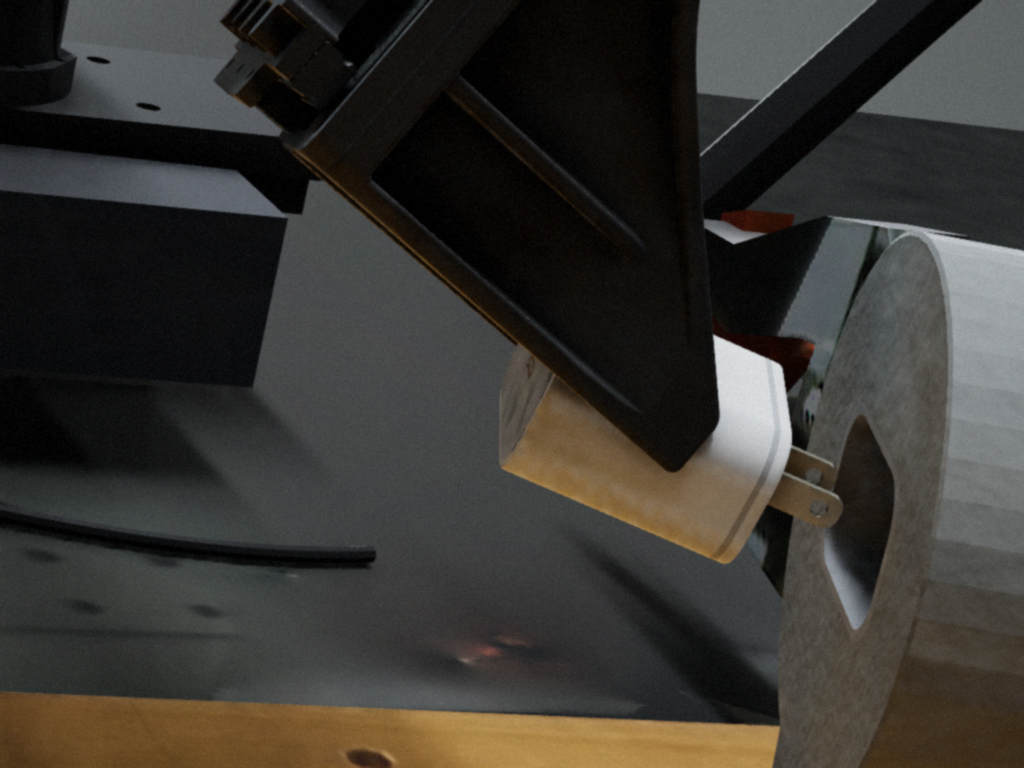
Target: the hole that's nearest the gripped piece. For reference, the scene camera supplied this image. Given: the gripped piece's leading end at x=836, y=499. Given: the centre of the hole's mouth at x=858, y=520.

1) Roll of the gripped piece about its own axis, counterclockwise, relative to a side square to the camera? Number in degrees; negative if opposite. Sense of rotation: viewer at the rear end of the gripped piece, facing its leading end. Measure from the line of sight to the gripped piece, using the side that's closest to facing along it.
-22.0
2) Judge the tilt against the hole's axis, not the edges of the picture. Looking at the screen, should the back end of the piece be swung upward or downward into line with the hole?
downward
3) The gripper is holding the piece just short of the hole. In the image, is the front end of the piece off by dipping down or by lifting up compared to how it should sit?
down
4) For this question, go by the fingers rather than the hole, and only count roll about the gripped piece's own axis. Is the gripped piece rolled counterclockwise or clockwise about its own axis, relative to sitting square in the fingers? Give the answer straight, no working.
clockwise
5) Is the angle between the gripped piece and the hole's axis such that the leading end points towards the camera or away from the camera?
away
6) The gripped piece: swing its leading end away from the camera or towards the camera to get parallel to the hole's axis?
towards
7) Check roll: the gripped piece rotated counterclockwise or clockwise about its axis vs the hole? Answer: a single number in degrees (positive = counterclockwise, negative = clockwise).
-6.0
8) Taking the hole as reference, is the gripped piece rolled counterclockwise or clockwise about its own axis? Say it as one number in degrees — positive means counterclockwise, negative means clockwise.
-6.0
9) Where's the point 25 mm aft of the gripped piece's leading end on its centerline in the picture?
x=706, y=442
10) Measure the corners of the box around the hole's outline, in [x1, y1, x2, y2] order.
[824, 416, 894, 627]
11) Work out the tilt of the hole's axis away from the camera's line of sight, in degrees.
76.2
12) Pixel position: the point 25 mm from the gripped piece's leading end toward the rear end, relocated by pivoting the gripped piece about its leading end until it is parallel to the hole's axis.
x=696, y=474
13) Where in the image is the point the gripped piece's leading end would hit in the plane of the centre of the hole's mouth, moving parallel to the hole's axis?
x=861, y=503
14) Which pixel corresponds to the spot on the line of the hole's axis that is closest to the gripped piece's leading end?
x=833, y=515
